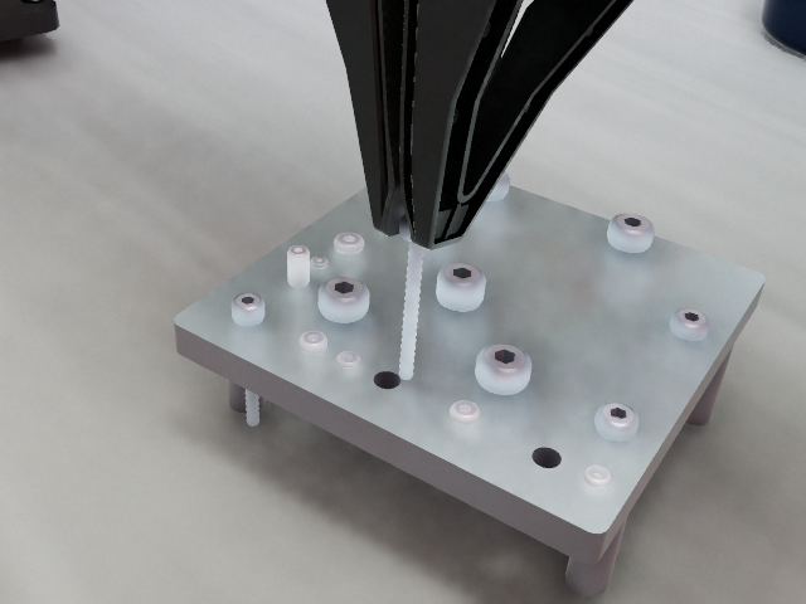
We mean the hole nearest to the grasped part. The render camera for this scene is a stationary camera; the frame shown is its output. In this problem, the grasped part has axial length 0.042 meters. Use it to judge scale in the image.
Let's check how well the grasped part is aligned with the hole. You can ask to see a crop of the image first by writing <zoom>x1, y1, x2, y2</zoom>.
<zoom>320, 250, 490, 420</zoom>
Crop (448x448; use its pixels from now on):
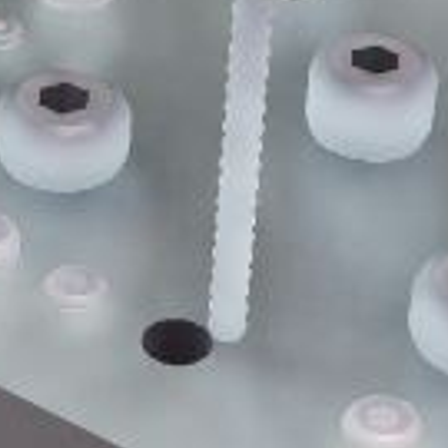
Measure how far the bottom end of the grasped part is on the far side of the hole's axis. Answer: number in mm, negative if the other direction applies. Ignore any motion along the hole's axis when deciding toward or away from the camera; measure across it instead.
-0.2
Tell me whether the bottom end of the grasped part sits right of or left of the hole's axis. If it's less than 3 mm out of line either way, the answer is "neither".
Right
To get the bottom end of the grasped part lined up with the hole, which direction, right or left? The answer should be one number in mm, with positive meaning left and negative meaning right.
4.1
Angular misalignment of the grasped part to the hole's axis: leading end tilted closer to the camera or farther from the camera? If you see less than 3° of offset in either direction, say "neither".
neither
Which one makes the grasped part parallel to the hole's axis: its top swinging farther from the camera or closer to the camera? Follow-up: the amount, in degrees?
Closer, 1°
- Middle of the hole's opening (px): (177, 342)
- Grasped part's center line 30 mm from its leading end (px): (250, 35)
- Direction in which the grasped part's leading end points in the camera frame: [-0.06, 0.82, 0.57]
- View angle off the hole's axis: 50°
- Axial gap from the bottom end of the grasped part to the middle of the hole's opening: 1.6 mm
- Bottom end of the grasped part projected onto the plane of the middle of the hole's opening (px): (225, 346)
